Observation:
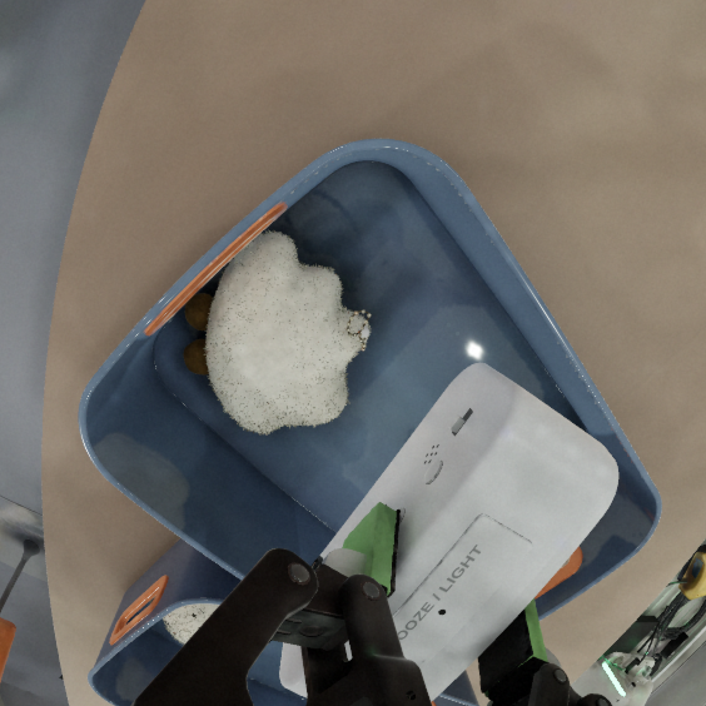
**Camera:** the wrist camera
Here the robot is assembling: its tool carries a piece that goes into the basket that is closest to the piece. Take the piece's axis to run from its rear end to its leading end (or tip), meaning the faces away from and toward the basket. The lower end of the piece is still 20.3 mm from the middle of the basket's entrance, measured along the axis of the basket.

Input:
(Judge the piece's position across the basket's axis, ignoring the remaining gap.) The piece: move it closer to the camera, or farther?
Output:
Farther

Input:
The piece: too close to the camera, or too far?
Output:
Too close

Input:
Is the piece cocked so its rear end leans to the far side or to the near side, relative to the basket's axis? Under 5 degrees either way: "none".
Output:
Near side

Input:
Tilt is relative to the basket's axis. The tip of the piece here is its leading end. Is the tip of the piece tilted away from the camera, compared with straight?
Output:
Yes
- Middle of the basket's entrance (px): (411, 497)
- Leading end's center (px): (416, 512)
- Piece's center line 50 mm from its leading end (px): (435, 576)
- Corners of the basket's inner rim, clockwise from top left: (58, 422), (396, 102), (669, 520), (421, 675)
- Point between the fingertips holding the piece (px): (441, 557)
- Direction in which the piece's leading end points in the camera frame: [-0.15, -0.16, 0.98]
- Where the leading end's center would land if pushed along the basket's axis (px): (409, 483)
